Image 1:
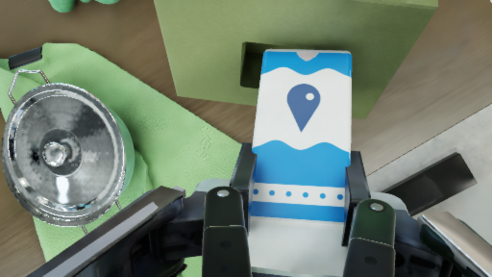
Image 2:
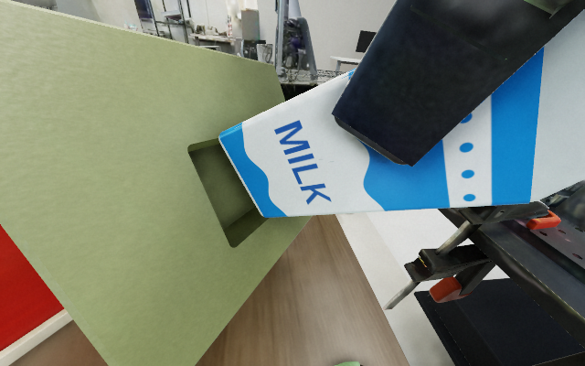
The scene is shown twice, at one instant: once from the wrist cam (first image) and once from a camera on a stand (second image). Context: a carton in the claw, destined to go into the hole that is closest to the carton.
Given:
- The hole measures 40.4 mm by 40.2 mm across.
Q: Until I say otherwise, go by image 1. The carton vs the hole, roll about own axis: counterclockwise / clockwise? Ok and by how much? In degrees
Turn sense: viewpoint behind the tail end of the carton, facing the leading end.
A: counterclockwise, 10.0 degrees
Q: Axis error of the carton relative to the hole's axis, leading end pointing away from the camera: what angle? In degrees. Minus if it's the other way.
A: -0.5
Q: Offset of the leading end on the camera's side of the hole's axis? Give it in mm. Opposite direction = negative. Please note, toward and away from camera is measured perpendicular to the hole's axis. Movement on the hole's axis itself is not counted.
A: 4.2
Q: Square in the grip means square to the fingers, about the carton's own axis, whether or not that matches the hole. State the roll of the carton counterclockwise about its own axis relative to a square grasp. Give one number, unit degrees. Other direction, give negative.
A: 4.4
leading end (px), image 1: (306, 70)
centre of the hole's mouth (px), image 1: (280, 70)
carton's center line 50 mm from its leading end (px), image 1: (300, 168)
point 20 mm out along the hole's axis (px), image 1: (277, 106)
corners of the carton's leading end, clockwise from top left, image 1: (263, 46), (349, 47), (344, 91), (271, 89)
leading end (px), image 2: (263, 161)
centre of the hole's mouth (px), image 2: (248, 180)
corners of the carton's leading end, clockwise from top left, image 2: (213, 136), (266, 112), (295, 176), (260, 218)
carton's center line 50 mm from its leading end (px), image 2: (378, 129)
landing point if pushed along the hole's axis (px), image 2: (261, 161)
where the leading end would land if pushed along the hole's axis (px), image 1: (306, 67)
